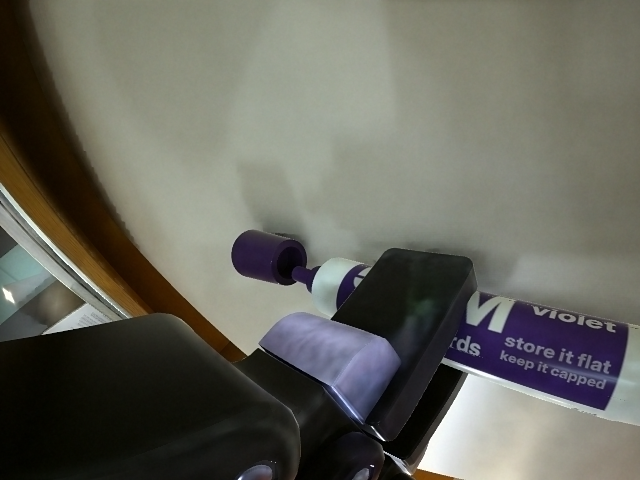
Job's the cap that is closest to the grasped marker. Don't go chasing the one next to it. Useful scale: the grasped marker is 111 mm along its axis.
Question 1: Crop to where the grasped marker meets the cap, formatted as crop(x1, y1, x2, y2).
crop(250, 200, 380, 330)
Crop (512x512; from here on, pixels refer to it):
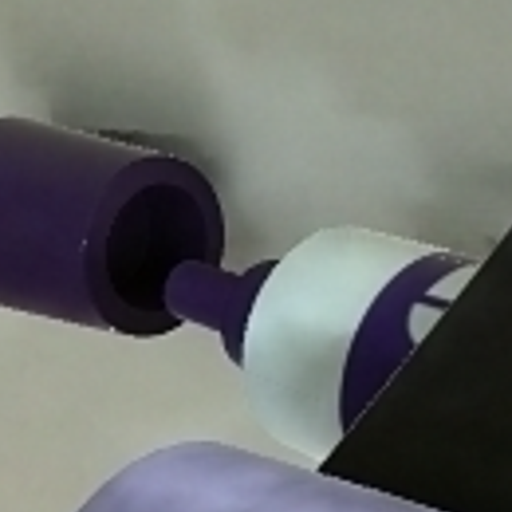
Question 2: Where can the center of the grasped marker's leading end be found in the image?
(174, 284)
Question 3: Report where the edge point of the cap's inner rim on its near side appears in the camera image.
(108, 234)
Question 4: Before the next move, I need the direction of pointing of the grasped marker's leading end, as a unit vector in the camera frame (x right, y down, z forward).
[-0.65, -0.13, 0.75]
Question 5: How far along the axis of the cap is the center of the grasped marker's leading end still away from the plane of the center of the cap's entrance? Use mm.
3 mm
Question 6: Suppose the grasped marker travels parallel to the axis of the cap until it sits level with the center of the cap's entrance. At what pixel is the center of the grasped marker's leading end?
(155, 278)
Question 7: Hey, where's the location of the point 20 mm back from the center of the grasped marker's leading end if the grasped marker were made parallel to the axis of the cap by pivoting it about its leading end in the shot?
(350, 330)
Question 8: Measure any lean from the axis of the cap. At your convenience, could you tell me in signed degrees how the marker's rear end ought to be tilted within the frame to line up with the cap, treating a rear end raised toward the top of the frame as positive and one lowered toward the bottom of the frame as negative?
+3°
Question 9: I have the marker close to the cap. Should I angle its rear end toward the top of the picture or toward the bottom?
Top
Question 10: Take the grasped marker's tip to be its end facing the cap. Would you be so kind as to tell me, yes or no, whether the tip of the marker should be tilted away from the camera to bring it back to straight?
No
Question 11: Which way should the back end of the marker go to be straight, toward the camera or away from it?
Away from the camera, by 3°.
